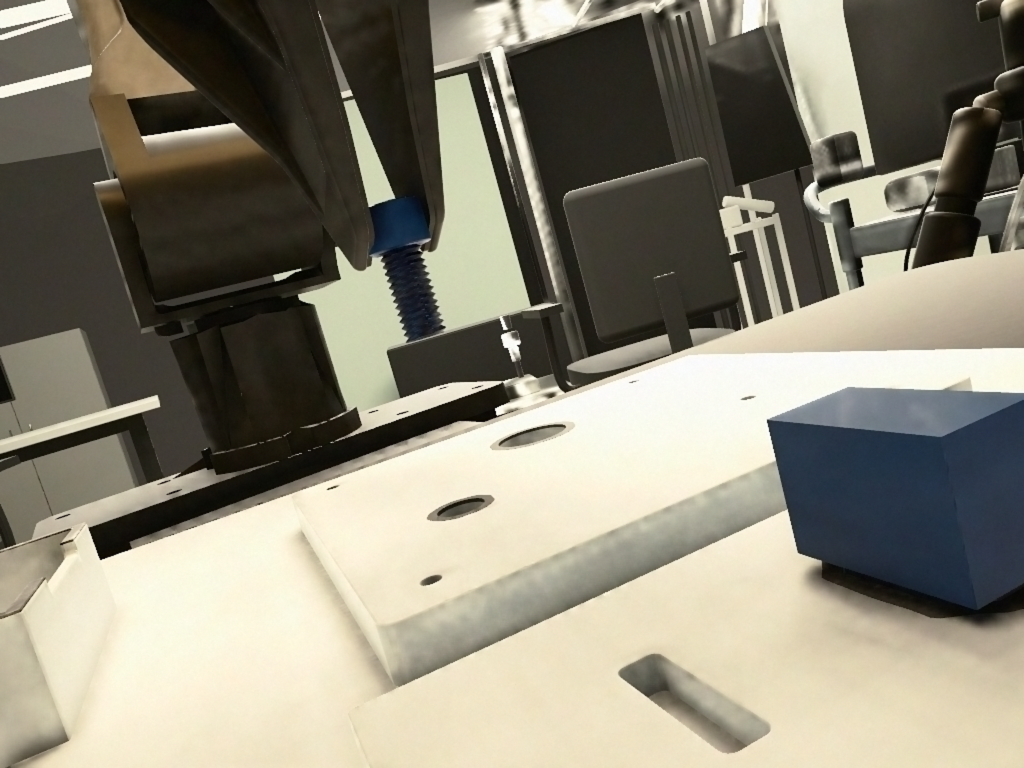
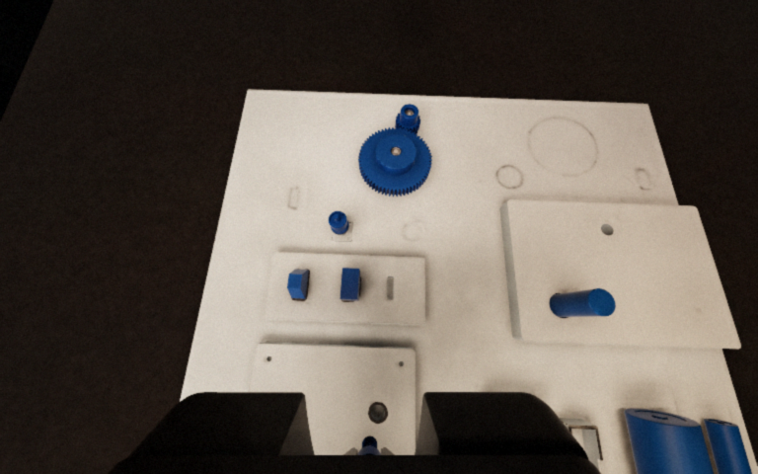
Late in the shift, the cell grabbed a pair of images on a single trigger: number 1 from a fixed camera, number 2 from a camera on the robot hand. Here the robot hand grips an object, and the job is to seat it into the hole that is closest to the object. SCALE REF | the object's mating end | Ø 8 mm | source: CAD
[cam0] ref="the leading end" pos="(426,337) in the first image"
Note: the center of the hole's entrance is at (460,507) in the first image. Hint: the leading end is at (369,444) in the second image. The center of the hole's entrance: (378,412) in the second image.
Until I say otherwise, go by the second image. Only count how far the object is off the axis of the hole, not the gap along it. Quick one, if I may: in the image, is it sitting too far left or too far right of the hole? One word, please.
left
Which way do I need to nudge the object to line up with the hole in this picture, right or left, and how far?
Right, 5 mm
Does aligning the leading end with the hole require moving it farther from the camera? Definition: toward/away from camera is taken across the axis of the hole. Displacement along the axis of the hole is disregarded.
No
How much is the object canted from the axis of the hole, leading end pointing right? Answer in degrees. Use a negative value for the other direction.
-0.6
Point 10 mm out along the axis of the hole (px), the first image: (445,456)
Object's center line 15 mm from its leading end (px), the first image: (402,259)
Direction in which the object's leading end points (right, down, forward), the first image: [0.28, 0.95, 0.11]
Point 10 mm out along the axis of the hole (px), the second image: (378,418)
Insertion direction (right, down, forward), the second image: [-0.01, 0.29, 0.96]
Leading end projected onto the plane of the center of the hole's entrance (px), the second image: (370,422)
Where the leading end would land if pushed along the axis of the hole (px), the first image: (472,494)
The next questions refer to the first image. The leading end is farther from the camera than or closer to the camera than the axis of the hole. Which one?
Farther
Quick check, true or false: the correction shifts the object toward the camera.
True
